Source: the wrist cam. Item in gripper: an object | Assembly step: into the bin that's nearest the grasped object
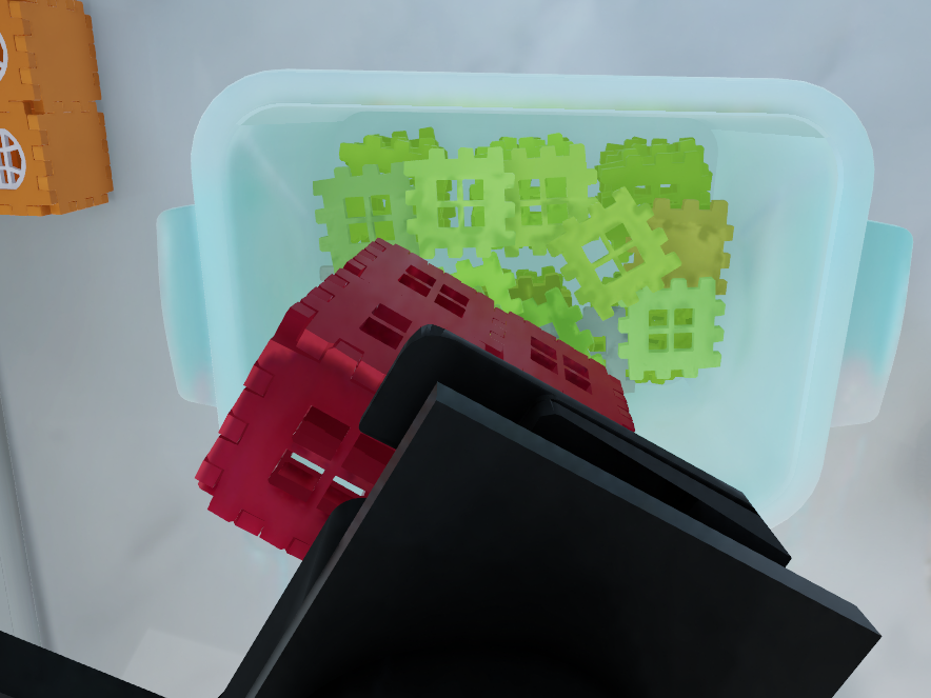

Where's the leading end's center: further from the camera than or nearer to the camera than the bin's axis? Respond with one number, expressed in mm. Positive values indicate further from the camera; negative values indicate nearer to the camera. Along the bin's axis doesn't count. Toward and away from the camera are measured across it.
14
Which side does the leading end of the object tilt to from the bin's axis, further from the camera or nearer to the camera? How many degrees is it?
further, 1°
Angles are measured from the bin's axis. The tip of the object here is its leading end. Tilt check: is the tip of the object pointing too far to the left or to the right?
right
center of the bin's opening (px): (523, 327)
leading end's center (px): (465, 362)
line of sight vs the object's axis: 22°
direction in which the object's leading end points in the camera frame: [0.06, -0.27, 0.96]
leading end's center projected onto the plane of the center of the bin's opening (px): (466, 358)
